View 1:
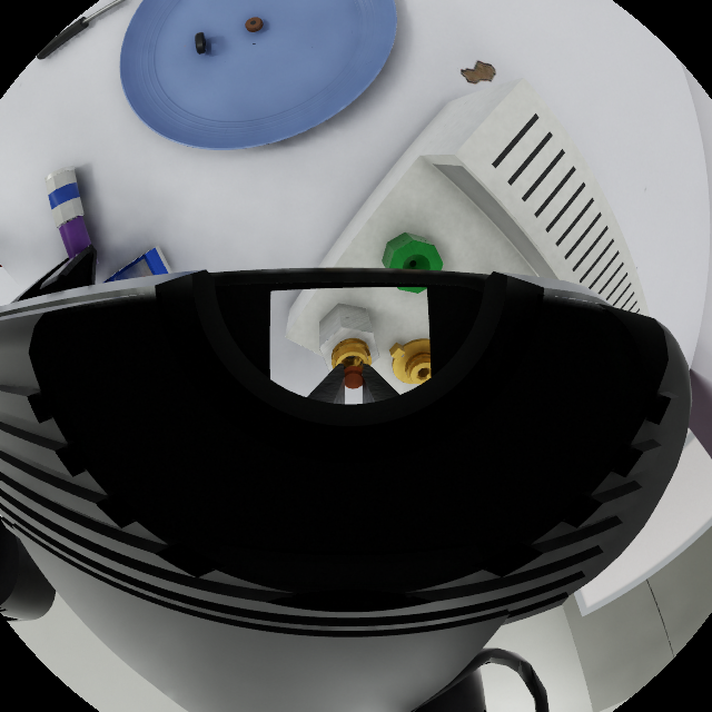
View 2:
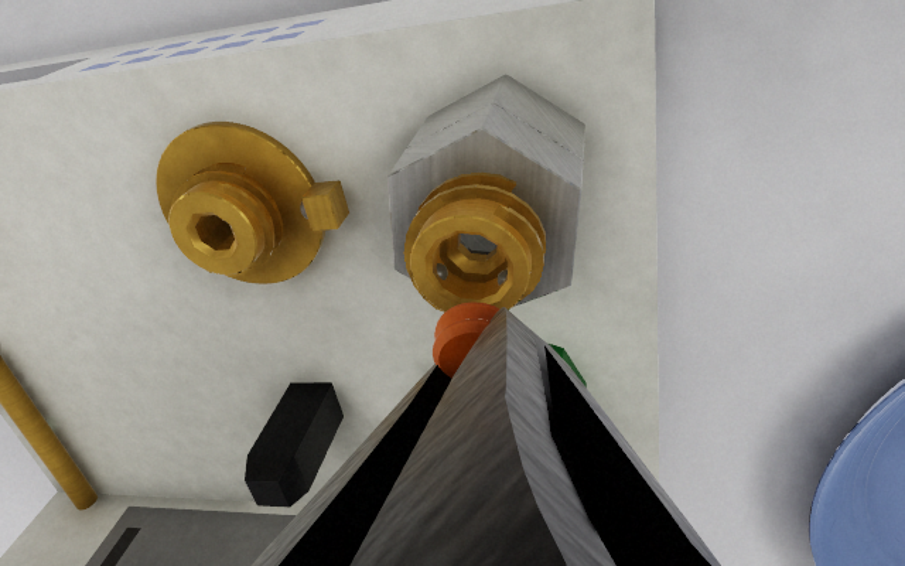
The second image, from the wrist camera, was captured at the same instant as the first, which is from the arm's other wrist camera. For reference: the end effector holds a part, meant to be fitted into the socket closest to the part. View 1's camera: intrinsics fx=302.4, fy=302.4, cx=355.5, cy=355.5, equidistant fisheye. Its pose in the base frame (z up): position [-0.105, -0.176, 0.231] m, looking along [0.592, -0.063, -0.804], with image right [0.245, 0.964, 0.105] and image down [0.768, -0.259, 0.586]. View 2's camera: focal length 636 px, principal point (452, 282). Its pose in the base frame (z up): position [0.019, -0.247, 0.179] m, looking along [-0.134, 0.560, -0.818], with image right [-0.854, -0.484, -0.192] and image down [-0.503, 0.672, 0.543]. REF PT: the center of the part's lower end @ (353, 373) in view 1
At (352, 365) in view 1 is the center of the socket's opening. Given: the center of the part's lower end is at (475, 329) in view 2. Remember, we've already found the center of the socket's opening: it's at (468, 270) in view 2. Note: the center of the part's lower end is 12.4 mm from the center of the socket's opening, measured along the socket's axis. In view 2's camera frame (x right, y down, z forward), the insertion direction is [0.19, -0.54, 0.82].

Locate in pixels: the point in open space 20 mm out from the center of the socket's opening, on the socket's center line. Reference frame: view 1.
(355, 388)
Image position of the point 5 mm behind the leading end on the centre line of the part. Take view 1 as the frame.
(353, 379)
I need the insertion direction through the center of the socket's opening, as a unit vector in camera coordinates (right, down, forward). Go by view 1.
[-0.11, -0.59, 0.80]
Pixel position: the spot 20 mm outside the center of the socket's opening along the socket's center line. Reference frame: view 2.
(443, 346)
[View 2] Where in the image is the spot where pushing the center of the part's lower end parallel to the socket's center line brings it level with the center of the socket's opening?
(487, 284)
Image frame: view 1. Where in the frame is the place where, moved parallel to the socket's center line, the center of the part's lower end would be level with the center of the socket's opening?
(351, 360)
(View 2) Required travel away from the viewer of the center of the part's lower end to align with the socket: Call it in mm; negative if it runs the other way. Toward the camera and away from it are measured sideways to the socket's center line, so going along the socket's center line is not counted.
-1.5
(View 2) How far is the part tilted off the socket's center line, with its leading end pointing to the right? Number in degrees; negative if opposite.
-8
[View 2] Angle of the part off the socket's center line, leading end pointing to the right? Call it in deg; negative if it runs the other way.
-8
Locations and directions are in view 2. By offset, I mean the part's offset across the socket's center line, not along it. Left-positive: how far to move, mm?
3.7 mm
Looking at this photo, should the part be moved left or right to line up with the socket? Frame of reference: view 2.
It should be moved left.
